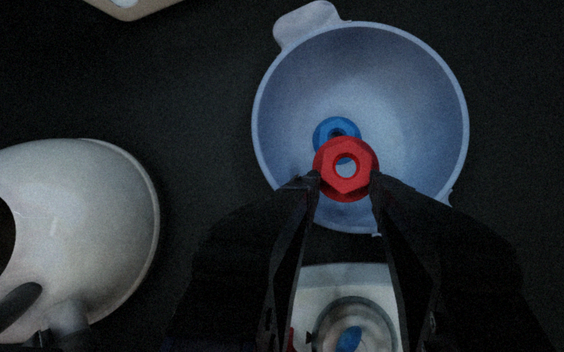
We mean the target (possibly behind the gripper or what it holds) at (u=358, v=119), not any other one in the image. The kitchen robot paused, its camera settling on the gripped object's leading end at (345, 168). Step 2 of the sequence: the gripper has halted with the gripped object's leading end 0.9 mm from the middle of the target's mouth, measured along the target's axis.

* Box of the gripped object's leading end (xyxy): [312, 136, 379, 202]
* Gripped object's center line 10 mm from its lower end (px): (346, 166)
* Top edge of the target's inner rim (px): (356, 25)
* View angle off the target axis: 15 deg
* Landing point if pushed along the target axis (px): (345, 168)
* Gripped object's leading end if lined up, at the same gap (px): (358, 119)

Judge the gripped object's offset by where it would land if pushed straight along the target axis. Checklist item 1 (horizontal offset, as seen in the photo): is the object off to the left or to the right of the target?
Left

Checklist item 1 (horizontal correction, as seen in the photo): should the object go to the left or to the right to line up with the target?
Right

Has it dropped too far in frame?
Yes

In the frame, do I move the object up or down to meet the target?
up
